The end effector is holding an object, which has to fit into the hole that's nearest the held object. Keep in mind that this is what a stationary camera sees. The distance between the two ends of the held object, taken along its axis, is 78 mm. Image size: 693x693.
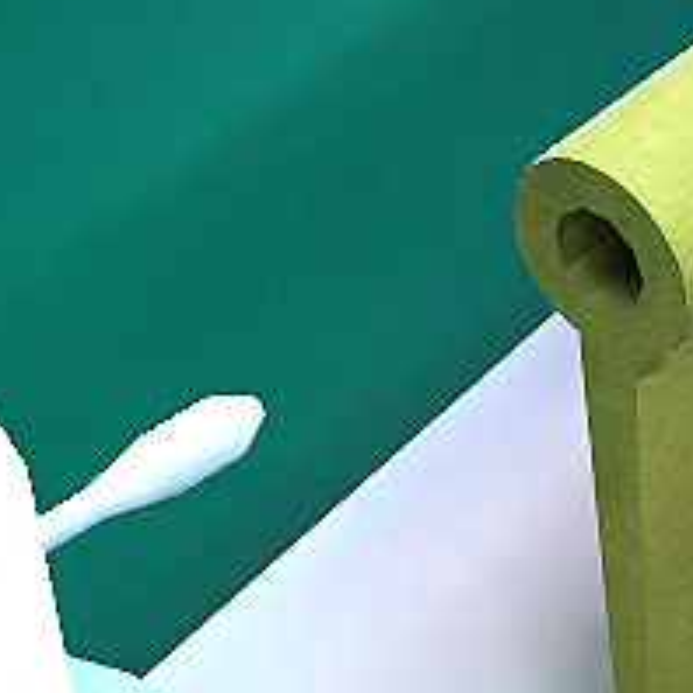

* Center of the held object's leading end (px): (256, 408)
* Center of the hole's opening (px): (598, 260)
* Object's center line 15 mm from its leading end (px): (94, 504)
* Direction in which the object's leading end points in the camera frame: [0.72, -0.50, 0.48]
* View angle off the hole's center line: 55 degrees
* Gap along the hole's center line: 33.3 mm
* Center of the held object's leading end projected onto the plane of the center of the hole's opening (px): (550, 191)
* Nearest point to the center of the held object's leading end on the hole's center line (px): (309, 480)
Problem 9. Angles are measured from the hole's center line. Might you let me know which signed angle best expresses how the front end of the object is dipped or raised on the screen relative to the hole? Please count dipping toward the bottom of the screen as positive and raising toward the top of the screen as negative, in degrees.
+5°
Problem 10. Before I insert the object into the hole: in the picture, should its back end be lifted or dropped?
Dropped
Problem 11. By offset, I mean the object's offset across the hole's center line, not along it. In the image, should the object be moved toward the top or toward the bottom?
Bottom
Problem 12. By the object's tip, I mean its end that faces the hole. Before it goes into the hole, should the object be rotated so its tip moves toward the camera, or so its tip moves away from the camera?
It should be rotated so its tip moves away from the camera.
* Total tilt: 6 degrees
